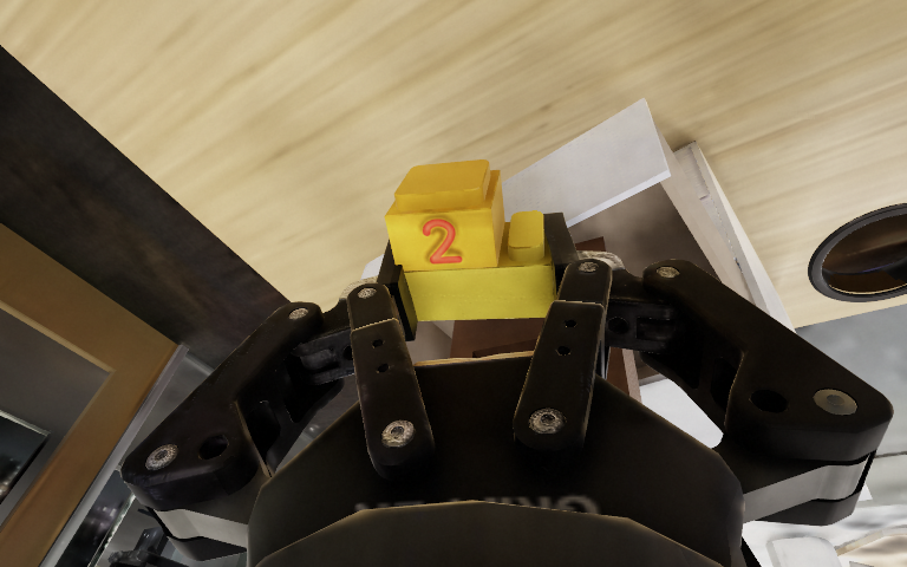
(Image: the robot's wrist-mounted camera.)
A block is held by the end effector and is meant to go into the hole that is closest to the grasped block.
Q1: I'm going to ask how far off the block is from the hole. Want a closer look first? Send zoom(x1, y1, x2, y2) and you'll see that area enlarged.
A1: zoom(260, 100, 710, 550)
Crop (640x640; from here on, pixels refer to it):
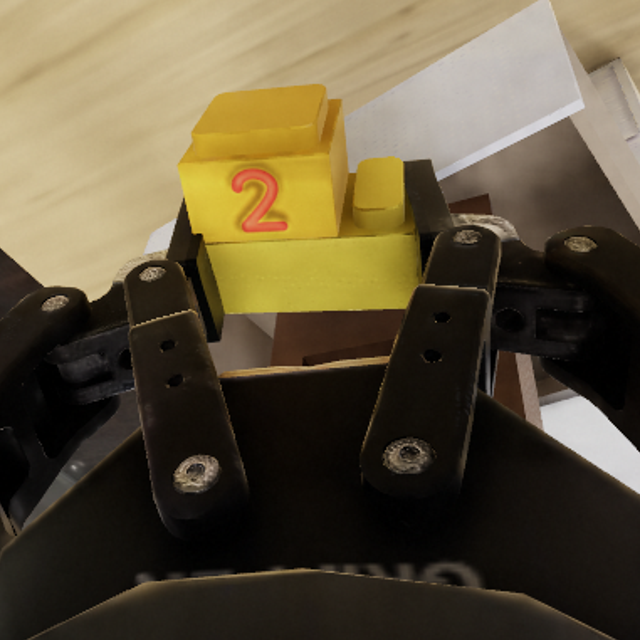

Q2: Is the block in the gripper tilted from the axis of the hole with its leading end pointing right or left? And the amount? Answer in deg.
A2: left, 18°

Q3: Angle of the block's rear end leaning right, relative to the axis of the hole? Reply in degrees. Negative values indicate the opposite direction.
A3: +18

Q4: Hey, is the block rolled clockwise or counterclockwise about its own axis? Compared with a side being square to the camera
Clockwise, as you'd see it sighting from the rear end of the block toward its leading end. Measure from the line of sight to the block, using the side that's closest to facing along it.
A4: clockwise

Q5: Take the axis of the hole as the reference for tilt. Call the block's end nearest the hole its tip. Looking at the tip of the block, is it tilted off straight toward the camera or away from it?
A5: Toward

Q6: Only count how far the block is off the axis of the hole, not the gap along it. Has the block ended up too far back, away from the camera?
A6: Yes

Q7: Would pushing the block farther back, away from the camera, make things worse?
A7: Yes

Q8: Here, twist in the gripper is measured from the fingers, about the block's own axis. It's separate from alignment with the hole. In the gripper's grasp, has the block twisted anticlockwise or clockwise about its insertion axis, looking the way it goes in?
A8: Clockwise

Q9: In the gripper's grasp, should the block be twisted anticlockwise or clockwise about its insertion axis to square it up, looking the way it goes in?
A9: Anticlockwise

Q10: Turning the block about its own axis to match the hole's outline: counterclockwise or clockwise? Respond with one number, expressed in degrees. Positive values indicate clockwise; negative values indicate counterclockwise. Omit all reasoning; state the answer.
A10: +1
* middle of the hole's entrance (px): [380, 389]
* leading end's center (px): [319, 273]
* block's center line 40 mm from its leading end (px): [298, 118]
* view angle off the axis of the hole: 39°
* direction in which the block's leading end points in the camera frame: [0.14, 0.85, 0.51]
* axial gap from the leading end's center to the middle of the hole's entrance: 43 mm
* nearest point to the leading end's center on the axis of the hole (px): [321, 287]
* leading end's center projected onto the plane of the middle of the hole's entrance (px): [377, 376]
